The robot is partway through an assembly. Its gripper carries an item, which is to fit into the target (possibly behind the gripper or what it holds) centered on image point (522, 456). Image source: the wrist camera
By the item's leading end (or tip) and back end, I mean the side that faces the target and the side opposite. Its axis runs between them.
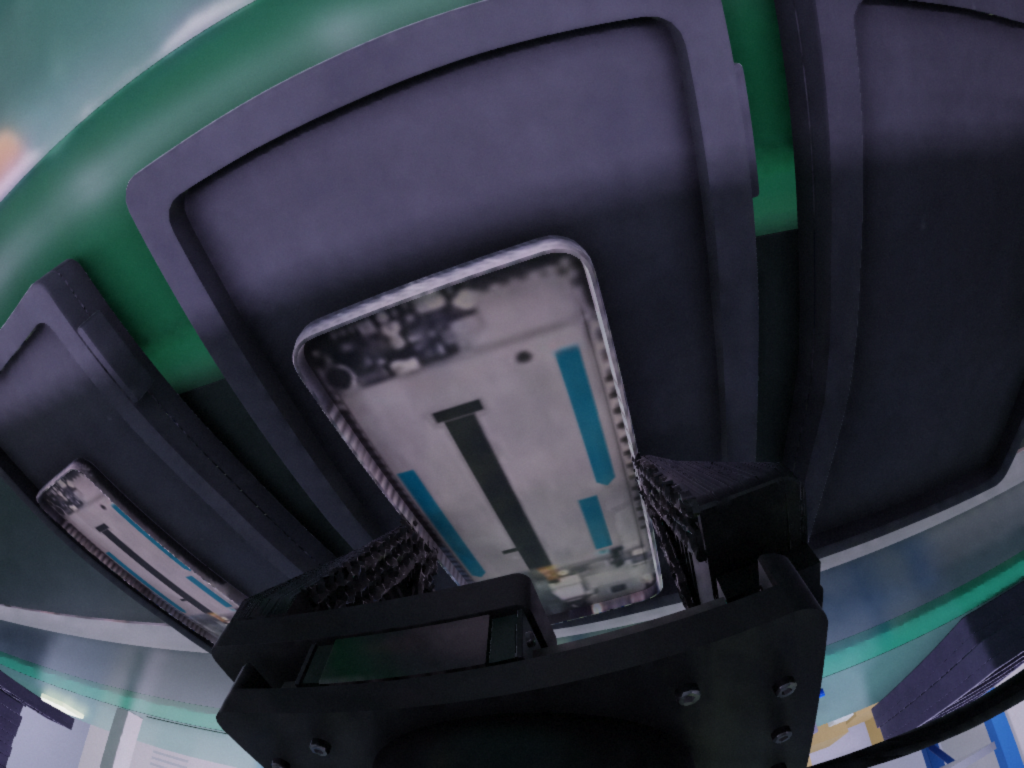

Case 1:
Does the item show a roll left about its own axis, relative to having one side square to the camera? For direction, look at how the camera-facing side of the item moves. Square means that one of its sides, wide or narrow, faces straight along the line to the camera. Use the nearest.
yes
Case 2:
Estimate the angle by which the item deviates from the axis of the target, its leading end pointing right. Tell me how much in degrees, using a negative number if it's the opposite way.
-3.5
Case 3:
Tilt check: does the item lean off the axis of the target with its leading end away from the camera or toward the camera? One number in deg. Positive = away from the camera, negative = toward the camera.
-0.7
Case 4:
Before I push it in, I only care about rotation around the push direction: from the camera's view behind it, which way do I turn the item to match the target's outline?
Clockwise
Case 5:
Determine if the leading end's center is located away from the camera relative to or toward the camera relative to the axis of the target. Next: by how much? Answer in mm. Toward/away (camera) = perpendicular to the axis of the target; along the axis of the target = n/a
12.7 mm away
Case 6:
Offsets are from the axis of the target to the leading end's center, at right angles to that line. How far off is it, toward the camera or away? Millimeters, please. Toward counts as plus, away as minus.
-12.7 mm
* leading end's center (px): [526, 496]
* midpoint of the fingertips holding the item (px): [529, 506]
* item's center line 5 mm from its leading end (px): [528, 508]
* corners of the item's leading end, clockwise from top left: [286, 329], [578, 223], [660, 580], [500, 621]
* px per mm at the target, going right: 3.1
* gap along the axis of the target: 6.2 mm
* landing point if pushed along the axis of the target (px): [525, 482]
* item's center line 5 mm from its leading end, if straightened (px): [527, 508]
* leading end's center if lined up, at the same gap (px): [522, 470]
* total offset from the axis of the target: 12.7 mm
